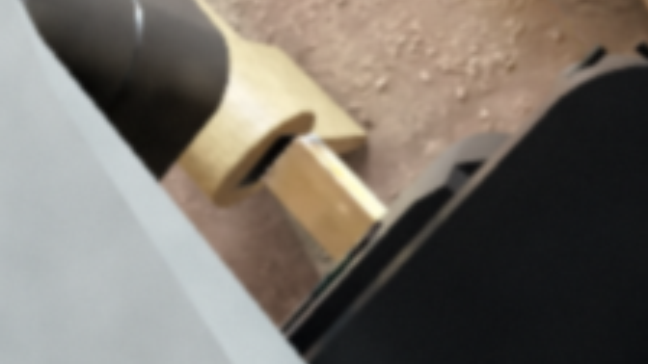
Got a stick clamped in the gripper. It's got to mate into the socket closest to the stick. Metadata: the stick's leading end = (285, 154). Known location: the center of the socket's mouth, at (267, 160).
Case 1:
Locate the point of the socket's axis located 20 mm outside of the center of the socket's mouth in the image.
(333, 230)
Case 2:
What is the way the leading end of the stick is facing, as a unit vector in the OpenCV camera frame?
[-0.67, -0.66, 0.34]
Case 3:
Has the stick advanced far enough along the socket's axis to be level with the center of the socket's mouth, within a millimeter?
No
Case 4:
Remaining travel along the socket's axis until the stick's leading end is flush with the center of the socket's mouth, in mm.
4.6 mm
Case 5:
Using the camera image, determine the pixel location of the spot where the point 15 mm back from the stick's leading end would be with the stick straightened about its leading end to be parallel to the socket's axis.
(338, 210)
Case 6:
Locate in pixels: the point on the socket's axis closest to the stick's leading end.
(281, 176)
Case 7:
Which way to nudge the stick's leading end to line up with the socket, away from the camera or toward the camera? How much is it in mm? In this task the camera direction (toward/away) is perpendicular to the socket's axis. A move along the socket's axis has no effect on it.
Can't tell exactly from this view: probably between 7.0 mm away and 18.0 mm away. A closer look or another angle would help.
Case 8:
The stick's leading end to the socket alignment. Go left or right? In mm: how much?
Left, 3.5 mm
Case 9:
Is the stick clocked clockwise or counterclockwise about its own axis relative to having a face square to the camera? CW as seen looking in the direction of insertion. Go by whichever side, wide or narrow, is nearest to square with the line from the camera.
Counterclockwise
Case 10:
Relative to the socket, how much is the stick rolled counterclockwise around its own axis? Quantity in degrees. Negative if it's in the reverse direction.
6.5
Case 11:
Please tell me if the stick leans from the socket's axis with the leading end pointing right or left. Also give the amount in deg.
Right, 0.1°
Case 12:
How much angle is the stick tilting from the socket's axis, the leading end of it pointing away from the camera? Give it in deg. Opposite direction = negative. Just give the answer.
0.3
